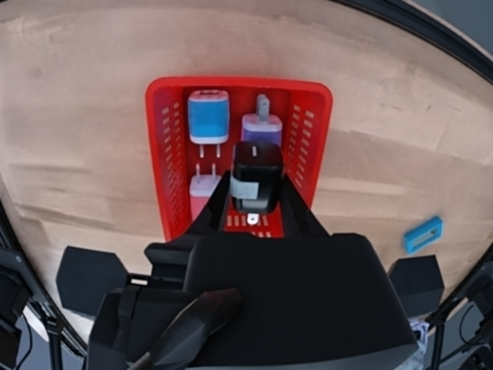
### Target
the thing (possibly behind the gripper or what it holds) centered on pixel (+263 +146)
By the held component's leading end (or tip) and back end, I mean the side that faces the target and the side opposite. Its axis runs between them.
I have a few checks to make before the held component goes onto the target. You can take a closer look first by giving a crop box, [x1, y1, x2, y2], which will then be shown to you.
[220, 120, 320, 220]
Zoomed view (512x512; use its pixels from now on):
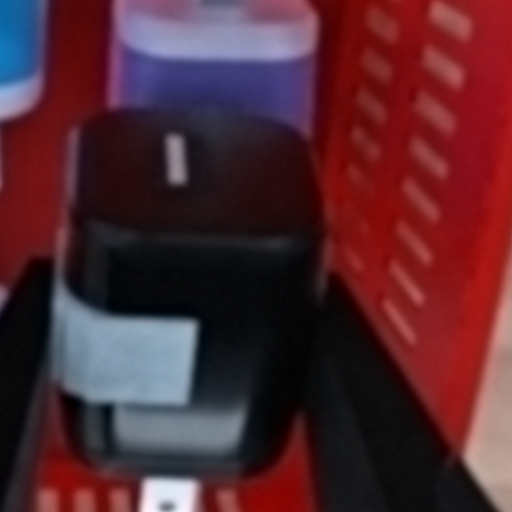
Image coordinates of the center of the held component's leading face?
(179, 223)
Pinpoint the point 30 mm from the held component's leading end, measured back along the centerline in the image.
(189, 361)
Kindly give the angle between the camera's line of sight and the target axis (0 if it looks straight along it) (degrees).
25 deg
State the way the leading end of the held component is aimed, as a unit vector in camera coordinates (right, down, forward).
[-0.01, -0.61, 0.79]
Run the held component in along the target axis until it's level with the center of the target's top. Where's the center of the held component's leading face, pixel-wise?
(175, 202)
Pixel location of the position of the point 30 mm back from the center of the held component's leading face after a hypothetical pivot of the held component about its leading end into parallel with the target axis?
(206, 342)
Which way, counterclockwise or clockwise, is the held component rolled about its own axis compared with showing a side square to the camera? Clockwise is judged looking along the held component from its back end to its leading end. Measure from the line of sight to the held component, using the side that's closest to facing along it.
clockwise
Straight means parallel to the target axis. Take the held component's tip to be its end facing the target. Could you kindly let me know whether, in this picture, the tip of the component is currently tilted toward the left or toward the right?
The tip is tilted toward the right.
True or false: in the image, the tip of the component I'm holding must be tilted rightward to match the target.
False
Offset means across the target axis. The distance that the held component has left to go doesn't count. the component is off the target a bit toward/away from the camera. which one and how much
away, 8.0 mm
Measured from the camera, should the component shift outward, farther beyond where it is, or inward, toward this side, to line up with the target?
Inward
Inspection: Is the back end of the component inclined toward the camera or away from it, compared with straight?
The back end is inclined 4° away from the camera.
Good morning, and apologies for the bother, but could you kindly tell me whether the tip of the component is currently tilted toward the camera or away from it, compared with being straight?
Toward
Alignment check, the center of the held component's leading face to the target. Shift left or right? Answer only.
right
